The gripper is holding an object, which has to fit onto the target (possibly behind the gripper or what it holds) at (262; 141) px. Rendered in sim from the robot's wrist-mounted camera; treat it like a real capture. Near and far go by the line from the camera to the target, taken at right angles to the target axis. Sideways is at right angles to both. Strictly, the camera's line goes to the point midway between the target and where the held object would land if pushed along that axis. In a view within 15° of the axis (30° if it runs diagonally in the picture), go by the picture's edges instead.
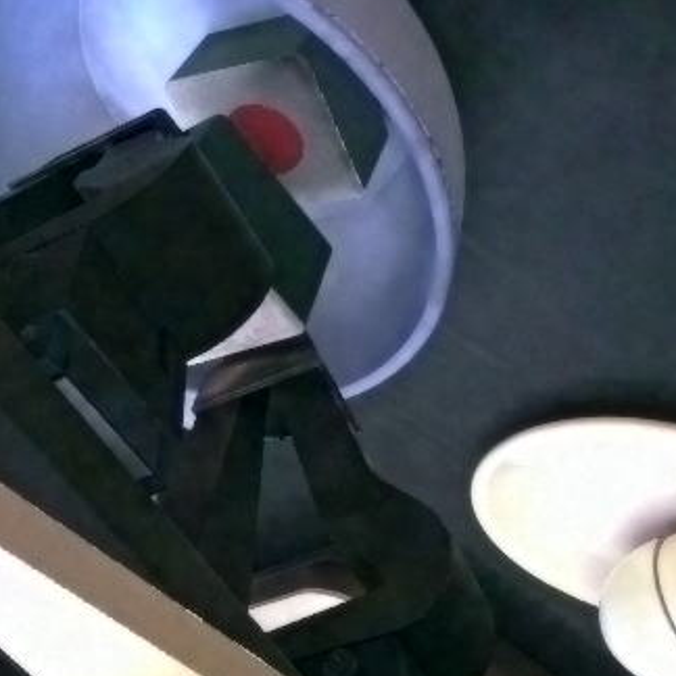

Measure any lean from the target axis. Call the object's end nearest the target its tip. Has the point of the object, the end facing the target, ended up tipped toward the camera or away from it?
Away from it
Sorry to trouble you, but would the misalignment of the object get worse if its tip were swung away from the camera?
Yes
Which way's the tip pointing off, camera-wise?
Away from the camera.
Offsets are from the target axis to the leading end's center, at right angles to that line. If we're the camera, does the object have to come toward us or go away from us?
toward us
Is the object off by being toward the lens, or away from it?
Away from the lens, 4.3 mm.
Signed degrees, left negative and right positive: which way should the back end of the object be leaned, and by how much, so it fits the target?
-3°
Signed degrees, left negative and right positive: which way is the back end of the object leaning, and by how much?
+3°
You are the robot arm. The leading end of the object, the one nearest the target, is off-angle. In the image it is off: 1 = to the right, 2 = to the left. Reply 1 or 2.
2
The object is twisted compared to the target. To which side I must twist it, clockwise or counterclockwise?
Clockwise
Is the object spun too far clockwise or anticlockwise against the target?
anticlockwise
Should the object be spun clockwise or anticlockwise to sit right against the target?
clockwise
